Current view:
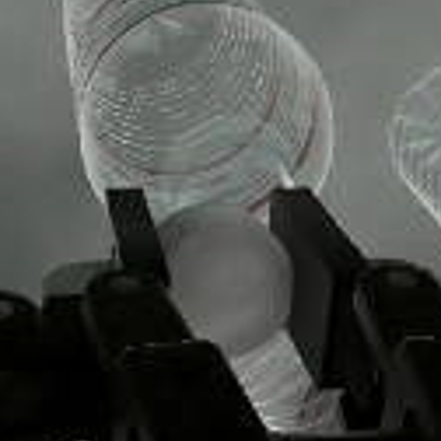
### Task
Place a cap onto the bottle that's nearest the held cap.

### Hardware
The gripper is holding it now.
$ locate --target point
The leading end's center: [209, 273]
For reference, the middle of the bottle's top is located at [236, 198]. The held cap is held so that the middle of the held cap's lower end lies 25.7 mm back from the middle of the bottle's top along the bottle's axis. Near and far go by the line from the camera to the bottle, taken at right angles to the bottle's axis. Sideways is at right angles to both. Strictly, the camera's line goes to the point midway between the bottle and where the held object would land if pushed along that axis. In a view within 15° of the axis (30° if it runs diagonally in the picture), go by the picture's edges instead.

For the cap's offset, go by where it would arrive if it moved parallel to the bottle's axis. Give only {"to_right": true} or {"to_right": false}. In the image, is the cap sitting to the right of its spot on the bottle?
{"to_right": false}

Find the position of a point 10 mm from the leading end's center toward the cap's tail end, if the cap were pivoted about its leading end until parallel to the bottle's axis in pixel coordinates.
[220, 302]

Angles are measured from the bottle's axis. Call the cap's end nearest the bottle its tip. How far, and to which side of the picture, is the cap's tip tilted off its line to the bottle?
4.9° to the left

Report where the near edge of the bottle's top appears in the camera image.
[213, 142]

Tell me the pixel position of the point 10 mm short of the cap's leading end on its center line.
[220, 291]

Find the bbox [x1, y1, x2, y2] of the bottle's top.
[171, 138, 300, 255]

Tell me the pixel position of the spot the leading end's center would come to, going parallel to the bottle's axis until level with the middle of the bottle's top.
[187, 211]

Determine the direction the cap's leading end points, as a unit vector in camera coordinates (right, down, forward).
[-0.07, -0.24, 0.97]

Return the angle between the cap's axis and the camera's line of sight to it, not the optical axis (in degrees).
21.9

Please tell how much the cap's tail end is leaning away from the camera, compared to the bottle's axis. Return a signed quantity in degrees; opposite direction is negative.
-11.3

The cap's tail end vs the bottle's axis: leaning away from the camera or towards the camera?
towards

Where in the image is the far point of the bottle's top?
[257, 250]
